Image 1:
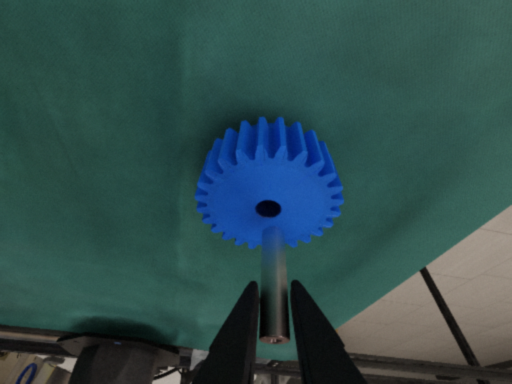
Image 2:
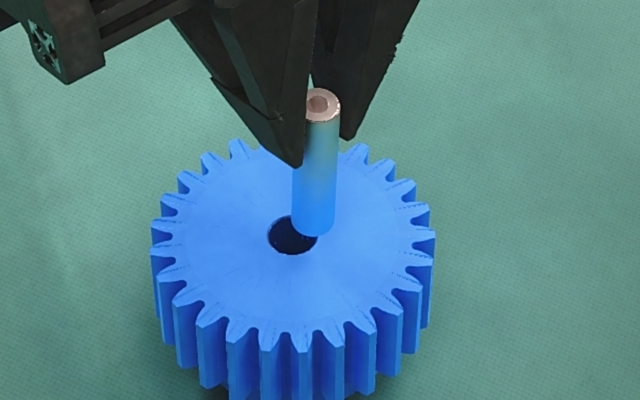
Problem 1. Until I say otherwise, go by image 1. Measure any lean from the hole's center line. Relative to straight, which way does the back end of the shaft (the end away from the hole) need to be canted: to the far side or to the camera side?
Camera side
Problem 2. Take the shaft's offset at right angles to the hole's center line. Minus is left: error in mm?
3 mm
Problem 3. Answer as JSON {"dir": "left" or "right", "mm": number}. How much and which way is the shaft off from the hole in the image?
{"dir": "right", "mm": 3}
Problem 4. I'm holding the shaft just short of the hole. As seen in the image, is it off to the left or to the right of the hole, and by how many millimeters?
To the right, 3 mm
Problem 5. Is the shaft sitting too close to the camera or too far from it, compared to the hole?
Too far
